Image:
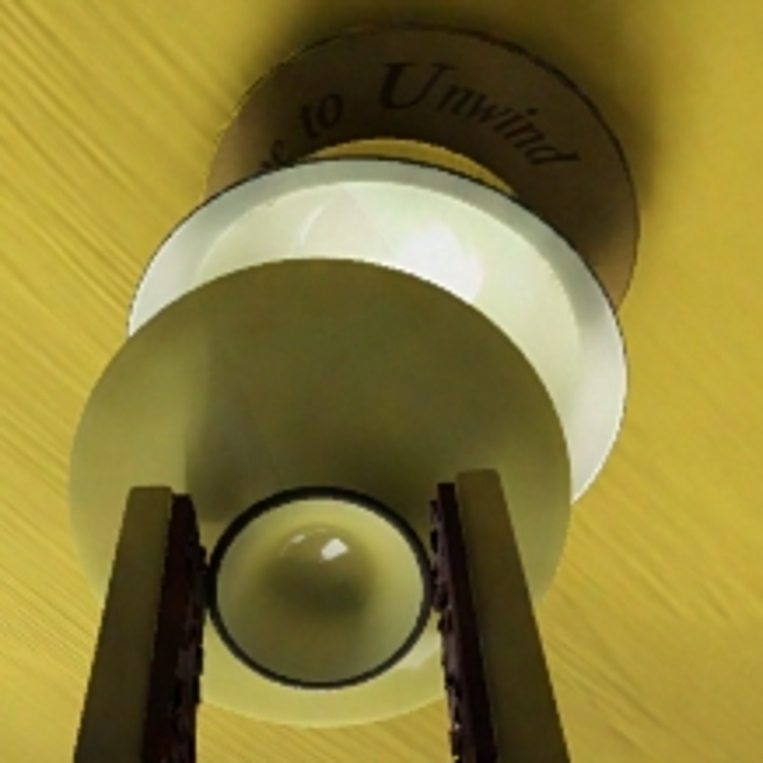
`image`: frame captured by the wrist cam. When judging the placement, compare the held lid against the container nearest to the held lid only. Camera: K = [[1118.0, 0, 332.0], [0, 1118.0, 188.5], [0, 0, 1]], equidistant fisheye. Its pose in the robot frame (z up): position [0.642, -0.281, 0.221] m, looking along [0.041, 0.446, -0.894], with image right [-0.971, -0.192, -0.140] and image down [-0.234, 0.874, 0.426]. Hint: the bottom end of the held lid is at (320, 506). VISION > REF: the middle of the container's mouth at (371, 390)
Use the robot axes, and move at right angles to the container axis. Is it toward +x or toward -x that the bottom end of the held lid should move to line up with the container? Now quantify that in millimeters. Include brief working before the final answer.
Move to the right ≈ 4.3 mm, along [-1.00, -0.04, 0.00]
Move further from the camera ≈ 4.7 mm, along [-0.04, 1.00, 0.00]
x: 4.3 × -1.0 + 4.7 × -0.04 = -4.5 mm
=> -x, 4.5 mm
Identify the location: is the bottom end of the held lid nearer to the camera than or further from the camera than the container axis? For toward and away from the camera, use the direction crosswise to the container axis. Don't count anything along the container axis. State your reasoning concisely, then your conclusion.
Leading end at (320, 506), container at (371, 390)
Gap along the axis ≈ 37.7 mm
Pushed straight in, it lands at (352, 364)
Its miss has a component of 21.7 px nearer to the camera
Scale that way ≈ 4.61 px/mm
Offset = 21.7 / 4.61 = 4.7 mm
=> nearer
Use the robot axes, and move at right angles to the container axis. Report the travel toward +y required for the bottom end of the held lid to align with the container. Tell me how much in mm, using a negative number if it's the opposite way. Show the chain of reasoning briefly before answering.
Move to the right ≈ 4.3 mm, along [-1.00, -0.04, 0.00]
Move further from the camera ≈ 4.7 mm, along [-0.04, 1.00, 0.00]
y: 4.3 × -0.04 + 4.7 × 1.0 = 4.5 mm
=> 4.5
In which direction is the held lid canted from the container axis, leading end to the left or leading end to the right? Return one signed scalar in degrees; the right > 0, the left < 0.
-5
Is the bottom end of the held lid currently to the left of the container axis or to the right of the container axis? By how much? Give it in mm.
left, 4.3 mm
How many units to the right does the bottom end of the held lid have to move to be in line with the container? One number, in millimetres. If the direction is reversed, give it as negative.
4.3
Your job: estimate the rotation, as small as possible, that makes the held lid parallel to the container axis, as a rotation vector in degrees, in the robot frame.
[-23, 4, 0]
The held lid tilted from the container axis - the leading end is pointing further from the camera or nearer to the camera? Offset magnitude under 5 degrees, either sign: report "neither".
further
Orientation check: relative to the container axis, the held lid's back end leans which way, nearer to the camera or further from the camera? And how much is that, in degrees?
nearer, 23 degrees
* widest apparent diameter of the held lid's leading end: 500 px
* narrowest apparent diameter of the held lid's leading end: 463 px
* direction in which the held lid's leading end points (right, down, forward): [-0.01, -0.07, 1.00]
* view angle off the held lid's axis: 20 degrees
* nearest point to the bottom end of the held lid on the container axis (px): (343, 535)
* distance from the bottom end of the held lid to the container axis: 6.4 mm
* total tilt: 23 degrees
